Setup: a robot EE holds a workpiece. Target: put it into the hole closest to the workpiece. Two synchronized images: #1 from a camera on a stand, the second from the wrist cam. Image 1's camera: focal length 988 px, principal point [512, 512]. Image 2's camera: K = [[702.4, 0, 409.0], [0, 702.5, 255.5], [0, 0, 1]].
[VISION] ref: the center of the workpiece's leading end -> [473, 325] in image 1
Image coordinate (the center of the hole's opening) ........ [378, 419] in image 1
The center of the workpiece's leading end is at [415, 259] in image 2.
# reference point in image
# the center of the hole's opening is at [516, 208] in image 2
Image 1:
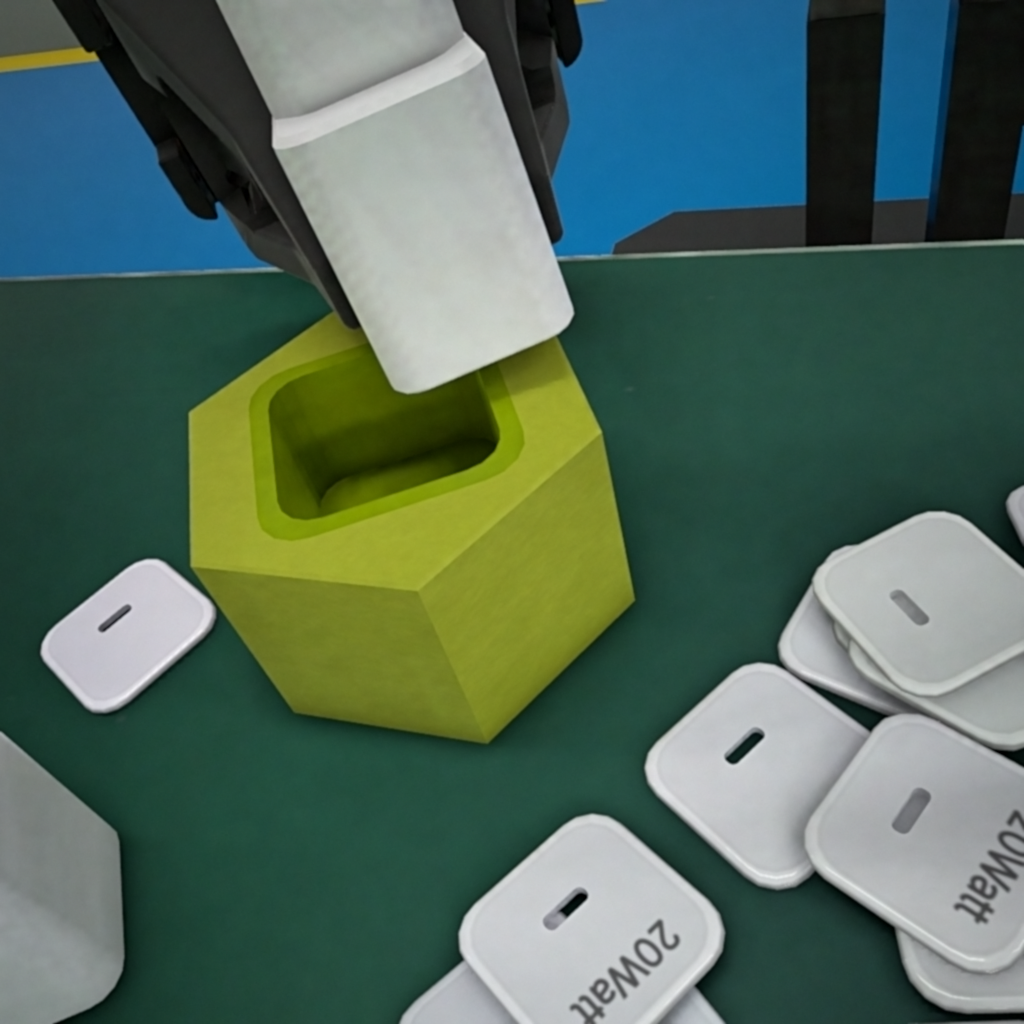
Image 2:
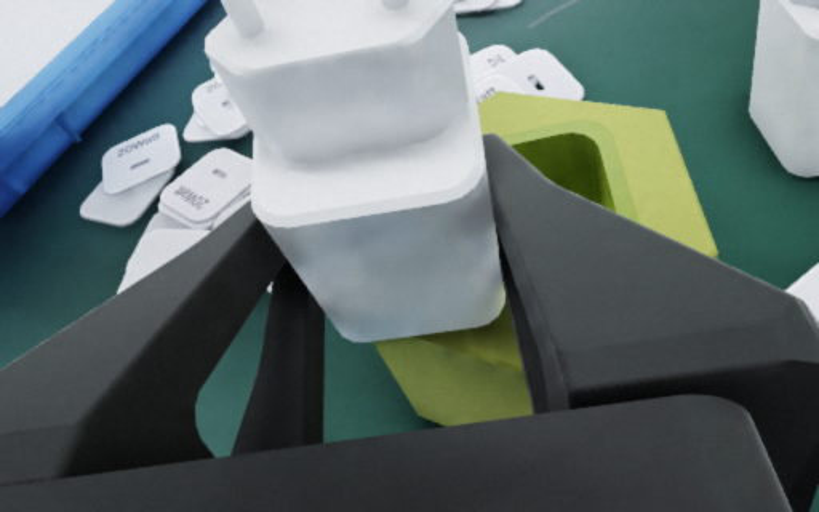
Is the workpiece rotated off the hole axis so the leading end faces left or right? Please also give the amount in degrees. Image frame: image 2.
left, 3°

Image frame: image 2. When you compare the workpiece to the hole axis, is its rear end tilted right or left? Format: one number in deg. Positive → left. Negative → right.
-3

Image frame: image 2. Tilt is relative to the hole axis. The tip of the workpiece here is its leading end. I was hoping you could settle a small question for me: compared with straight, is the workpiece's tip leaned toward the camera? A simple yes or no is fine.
No

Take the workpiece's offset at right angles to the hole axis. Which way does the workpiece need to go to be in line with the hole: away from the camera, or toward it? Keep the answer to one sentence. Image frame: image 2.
It needs to go away from the camera.

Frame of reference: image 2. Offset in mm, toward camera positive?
8 mm

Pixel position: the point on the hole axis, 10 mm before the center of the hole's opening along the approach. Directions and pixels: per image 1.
[359, 374]

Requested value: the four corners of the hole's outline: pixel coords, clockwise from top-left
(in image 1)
[265, 387], [461, 323], [509, 456], [280, 531]

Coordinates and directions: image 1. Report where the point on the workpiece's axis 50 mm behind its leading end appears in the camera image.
[352, 36]

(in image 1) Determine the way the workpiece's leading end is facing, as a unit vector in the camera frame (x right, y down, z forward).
[0.33, 0.74, 0.59]

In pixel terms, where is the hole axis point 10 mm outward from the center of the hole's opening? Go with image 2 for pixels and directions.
[507, 174]

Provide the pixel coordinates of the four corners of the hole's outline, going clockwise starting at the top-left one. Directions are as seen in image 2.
[424, 164], [593, 126], [630, 263], [429, 300]

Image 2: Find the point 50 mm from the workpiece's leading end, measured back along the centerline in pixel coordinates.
[349, 85]

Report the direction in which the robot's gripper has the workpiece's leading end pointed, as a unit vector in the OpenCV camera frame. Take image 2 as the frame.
[0.18, 0.47, 0.86]

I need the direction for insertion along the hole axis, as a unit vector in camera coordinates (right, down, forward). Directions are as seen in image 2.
[0.28, 0.60, 0.75]

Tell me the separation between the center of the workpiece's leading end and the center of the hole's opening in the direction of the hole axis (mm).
4 mm

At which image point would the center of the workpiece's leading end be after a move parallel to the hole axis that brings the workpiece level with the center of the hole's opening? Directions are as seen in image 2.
[420, 271]

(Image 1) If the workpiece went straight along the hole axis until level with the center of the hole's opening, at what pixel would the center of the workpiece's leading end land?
[478, 343]
